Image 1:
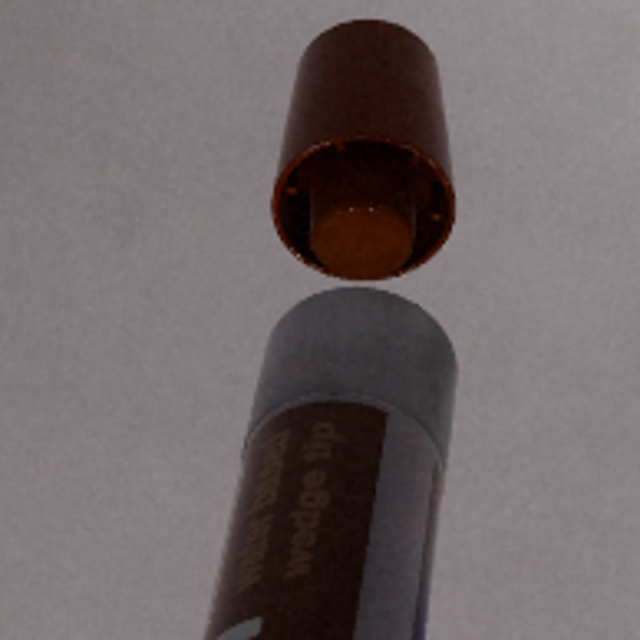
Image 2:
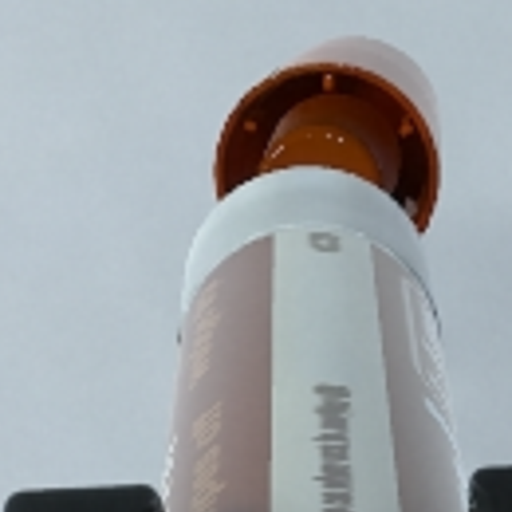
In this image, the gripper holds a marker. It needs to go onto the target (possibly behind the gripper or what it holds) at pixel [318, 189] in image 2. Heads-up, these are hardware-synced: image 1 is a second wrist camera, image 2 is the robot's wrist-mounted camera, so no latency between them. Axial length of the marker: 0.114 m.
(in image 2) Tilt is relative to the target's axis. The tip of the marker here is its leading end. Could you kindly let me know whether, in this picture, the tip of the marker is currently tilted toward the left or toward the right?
The tip is tilted toward the left.
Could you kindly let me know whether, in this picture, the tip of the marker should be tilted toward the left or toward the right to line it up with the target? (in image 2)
The tip should be tilted toward the right.
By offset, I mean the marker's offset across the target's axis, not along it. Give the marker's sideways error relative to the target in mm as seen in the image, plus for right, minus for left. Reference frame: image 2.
+1.7 mm
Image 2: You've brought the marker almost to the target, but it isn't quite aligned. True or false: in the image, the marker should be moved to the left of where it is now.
True
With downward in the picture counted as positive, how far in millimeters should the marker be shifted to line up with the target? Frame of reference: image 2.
-2.3 mm
